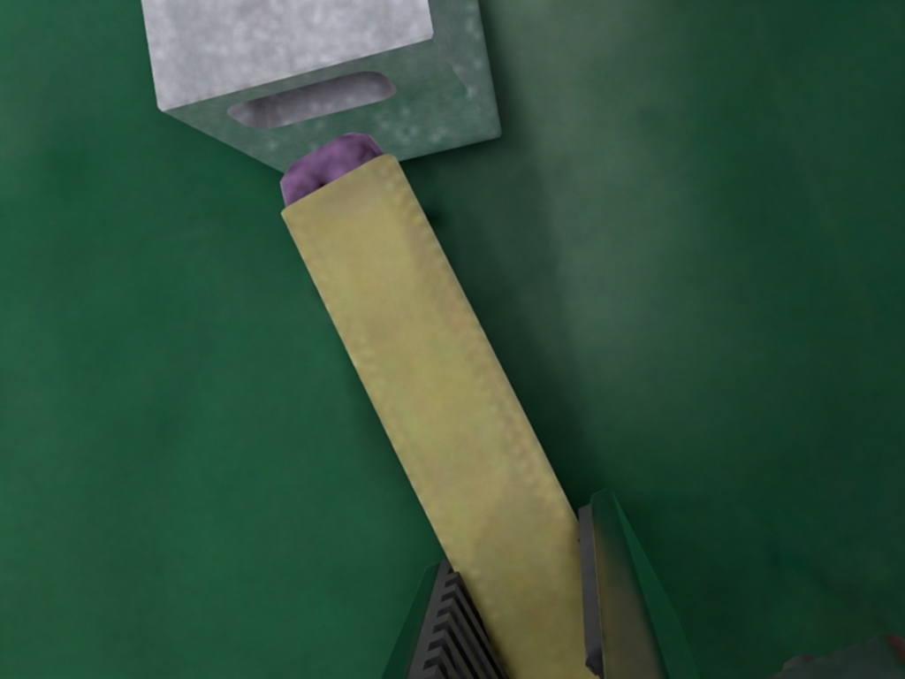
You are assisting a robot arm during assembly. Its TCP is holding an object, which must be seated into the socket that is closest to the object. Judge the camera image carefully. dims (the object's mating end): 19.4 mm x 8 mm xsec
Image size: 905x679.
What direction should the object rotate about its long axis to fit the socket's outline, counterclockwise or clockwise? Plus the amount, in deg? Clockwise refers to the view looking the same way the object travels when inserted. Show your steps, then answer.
Across its leading end, its midline runs from (278, 176) to (366, 126)
Matched to the socket, that would run from (279, 176) to (365, 126)
So it's rolled about 2° clockwise
Answer: Counterclockwise, 2°
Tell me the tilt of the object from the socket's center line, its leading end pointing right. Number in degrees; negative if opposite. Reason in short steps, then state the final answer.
Leading end at (321, 151)
50 mm back along its center line: (467, 446)
If it were straight, that would be at (376, 476)
The difference has a component of 94.1 px right
At about 6.69 px/mm, that's 94.1 / 6.69 = 14.1 mm
Its back end leans asin(14.1 / 50) = 16° that way, so its leading end points left
Answer: -16
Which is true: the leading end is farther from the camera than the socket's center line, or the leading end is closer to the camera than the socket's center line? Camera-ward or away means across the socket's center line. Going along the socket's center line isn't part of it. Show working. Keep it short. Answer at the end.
Leading end at (321, 151), socket at (312, 101)
Gap along the axis ≈ 7.3 mm
Pushed straight in, it lands at (314, 105)
Its miss has a component of 4.1 px farther from the camera
Scale that way ≈ 2.32 px/mm
Offset = 4.1 / 2.32 = 1.8 mm
Answer: Farther
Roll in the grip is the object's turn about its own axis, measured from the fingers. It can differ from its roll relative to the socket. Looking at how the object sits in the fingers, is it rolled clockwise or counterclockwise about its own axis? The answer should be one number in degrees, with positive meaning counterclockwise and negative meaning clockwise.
-3
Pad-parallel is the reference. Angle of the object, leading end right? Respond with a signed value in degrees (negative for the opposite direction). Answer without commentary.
-1
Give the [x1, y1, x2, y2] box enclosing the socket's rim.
[227, 71, 395, 128]
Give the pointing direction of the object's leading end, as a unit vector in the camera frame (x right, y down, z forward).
[-0.44, -0.89, 0.06]
